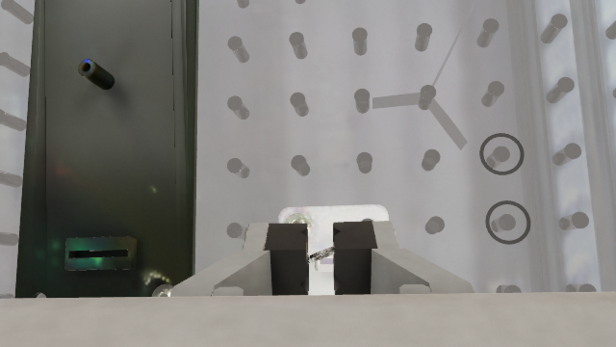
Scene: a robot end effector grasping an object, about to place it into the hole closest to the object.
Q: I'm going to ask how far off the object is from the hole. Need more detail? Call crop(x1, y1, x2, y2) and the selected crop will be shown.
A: crop(270, 200, 370, 300)
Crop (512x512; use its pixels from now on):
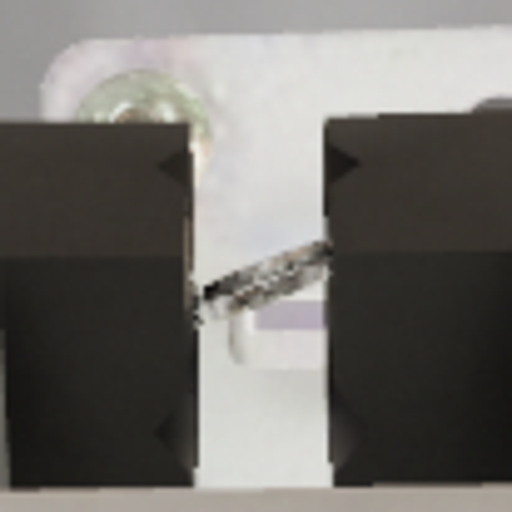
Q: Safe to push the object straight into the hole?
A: No. Tilt the object's rear end 5 degrees left, pivoting on its leading end. Twist it 20 degrees clockwise, as seen from its rear end. Then guide it straight in.
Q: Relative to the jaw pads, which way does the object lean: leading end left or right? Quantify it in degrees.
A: 0 degrees
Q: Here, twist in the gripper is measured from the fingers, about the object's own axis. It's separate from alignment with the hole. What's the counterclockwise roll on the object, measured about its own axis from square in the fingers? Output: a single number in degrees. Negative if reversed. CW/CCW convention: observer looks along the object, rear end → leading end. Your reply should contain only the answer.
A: 20
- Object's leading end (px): [263, 297]
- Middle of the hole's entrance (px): [318, 314]
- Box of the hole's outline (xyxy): [246, 295, 391, 333]
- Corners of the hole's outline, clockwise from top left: [246, 299], [390, 295], [391, 329], [247, 333]
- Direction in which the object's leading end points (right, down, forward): [0.03, 0.18, 0.98]
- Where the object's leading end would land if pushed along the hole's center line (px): [311, 308]
